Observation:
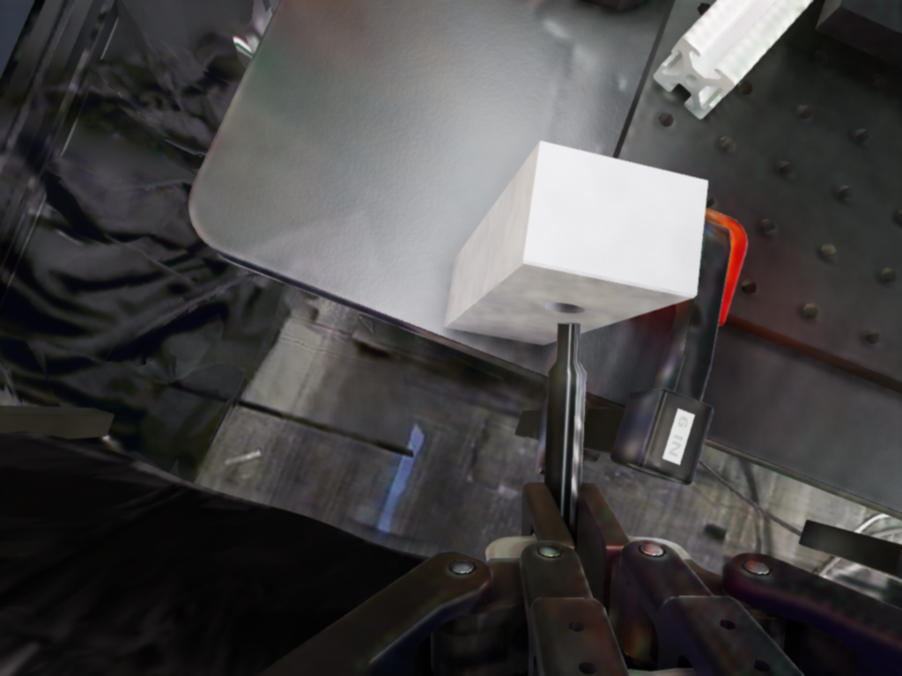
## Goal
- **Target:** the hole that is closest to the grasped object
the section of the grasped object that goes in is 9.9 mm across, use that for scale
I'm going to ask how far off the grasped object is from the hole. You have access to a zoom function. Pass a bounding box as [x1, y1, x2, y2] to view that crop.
[480, 280, 640, 440]
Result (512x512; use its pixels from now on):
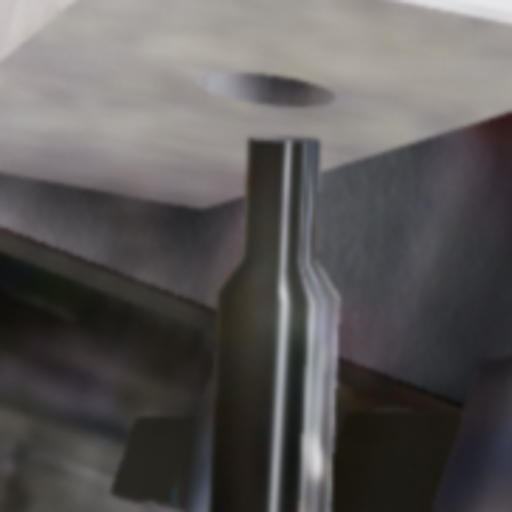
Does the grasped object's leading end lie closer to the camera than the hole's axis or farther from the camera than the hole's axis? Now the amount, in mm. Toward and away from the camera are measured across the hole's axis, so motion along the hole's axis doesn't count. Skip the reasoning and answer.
0 mm
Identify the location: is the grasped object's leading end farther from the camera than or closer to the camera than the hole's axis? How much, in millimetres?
0 mm
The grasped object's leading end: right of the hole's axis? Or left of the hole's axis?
right
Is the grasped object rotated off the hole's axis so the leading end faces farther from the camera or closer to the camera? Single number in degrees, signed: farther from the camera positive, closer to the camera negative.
-15
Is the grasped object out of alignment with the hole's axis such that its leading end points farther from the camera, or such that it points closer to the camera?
closer
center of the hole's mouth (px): (265, 90)
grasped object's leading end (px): (284, 138)
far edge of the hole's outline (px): (264, 104)
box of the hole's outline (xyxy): [196, 72, 336, 106]
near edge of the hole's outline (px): (267, 74)
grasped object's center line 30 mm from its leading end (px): (269, 492)
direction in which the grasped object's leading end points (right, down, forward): [0.02, -0.99, -0.10]
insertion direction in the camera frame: [0.15, -0.98, 0.14]
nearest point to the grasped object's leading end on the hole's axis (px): (259, 136)
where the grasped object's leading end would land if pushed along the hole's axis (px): (290, 91)
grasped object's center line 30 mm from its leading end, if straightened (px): (237, 500)
